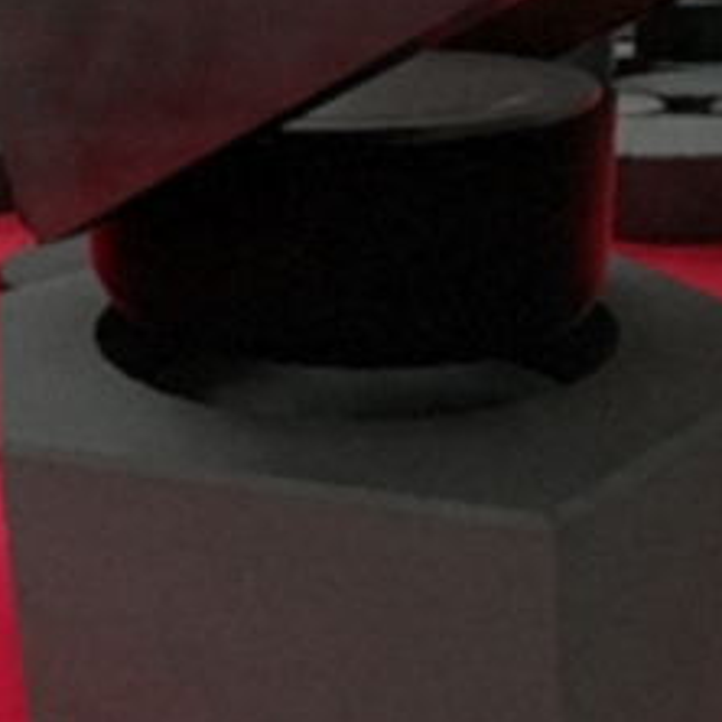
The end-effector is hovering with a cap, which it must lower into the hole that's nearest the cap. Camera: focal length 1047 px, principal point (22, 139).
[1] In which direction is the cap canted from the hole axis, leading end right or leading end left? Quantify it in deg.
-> Left, 3°

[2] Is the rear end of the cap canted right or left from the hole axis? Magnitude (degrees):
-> Right, 3°

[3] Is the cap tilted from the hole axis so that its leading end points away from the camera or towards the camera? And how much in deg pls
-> Away, 2°

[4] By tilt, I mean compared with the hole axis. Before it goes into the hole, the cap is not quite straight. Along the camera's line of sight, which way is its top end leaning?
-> Toward the camera
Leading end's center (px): (331, 273)
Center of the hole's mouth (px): (337, 314)
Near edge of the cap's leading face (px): (336, 374)
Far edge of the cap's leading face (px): (328, 207)
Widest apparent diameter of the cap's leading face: 507 px
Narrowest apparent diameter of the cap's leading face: 165 px
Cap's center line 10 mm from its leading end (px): (331, 137)
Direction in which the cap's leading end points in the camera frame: [0.06, 0.98, 0.20]
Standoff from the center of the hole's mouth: 3 mm
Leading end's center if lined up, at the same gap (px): (335, 272)
